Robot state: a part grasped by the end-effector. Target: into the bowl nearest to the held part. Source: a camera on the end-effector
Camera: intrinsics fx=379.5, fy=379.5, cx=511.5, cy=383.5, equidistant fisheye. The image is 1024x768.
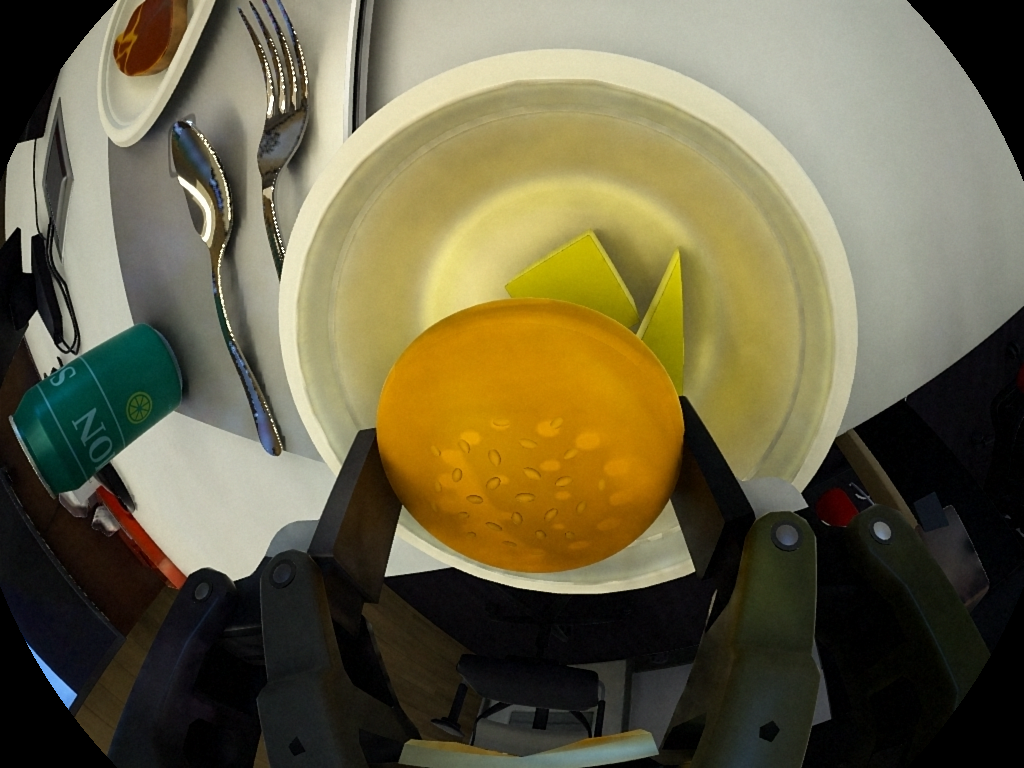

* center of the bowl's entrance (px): (543, 413)
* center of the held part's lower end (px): (526, 445)
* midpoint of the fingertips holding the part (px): (525, 429)
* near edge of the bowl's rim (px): (626, 89)
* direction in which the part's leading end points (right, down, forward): [0.20, -0.38, 0.90]
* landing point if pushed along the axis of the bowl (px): (530, 433)
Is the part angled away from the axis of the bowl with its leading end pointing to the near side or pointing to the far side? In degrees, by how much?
far side, 6°
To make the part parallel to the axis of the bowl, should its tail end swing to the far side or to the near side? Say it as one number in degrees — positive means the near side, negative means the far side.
-6
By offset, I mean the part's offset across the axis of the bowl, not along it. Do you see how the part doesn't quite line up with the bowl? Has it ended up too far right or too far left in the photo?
It's ended up too far left.
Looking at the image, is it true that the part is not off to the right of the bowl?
Yes
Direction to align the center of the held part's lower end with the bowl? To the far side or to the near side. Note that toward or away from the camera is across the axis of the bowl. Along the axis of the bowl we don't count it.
near side
